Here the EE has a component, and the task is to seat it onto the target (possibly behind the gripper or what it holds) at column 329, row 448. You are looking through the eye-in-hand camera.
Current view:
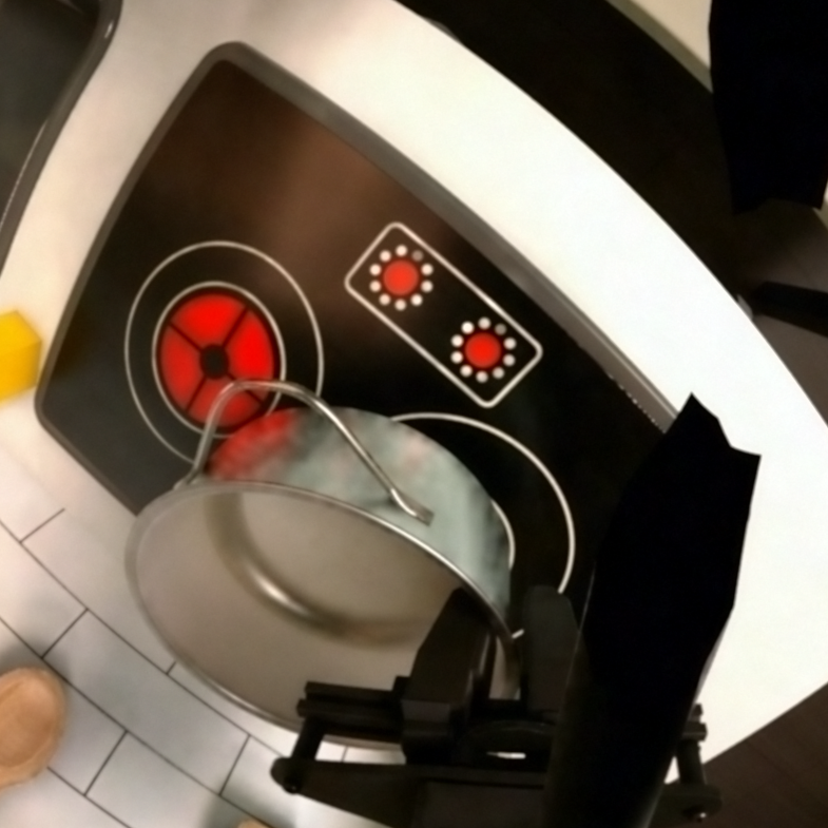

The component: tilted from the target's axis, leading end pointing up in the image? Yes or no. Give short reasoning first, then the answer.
Leading end at [356, 532]
50 mm back along its center line: [309, 648]
If it were straight, that would be at [305, 620]
The difference has a component of 32.0 px down in the image
At about 2.86 px/mm, that's 32.0 / 2.86 = 11.2 mm
Its tail end leans asin(11.2 / 50) = 13° that way, so its leading end points up in the image
=> Yes
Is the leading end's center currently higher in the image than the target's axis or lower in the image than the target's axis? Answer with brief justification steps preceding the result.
Leading end at [356, 532], target at [329, 448]
Gap along the axis ≈ 21.6 mm
Pushed straight on, it lands at [372, 505]
Its miss has a component of 57.1 px down in the image
Scale that way ≈ 2.48 px/mm
Offset = 57.1 / 2.48 = 23.0 mm
=> Lower
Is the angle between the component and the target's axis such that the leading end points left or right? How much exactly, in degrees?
Right, 2°
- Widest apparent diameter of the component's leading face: 275 px
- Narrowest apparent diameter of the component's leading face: 197 px
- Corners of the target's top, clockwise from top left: [220, 54], [741, 518], [445, 738], [38, 411]
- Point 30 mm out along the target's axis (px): [297, 480]
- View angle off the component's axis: 46°
